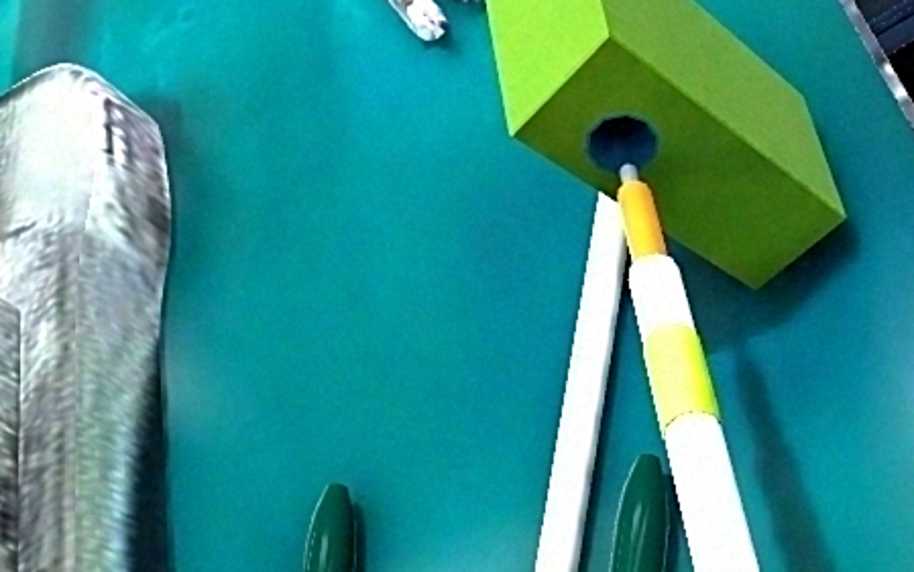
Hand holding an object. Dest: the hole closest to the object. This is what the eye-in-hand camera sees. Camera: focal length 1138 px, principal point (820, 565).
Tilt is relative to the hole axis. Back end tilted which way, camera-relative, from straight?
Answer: Toward the camera.
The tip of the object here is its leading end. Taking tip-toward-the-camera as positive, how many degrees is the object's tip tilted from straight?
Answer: -6 degrees
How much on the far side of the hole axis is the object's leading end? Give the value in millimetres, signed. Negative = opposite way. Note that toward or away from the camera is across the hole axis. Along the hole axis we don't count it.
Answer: 4
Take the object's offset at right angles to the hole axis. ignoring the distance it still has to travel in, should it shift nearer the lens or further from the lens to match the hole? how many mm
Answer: nearer the lens, 4 mm
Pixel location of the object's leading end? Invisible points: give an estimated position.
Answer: (627, 169)
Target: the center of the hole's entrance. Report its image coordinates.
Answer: (622, 144)
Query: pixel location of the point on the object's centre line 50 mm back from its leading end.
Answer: (683, 392)
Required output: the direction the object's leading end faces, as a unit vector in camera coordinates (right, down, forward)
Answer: [-0.24, -0.81, 0.54]
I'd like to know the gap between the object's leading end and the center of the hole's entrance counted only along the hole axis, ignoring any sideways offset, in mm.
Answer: 1 mm
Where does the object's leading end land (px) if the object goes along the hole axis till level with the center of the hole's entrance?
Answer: (626, 163)
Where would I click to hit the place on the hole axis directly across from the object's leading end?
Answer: (623, 151)
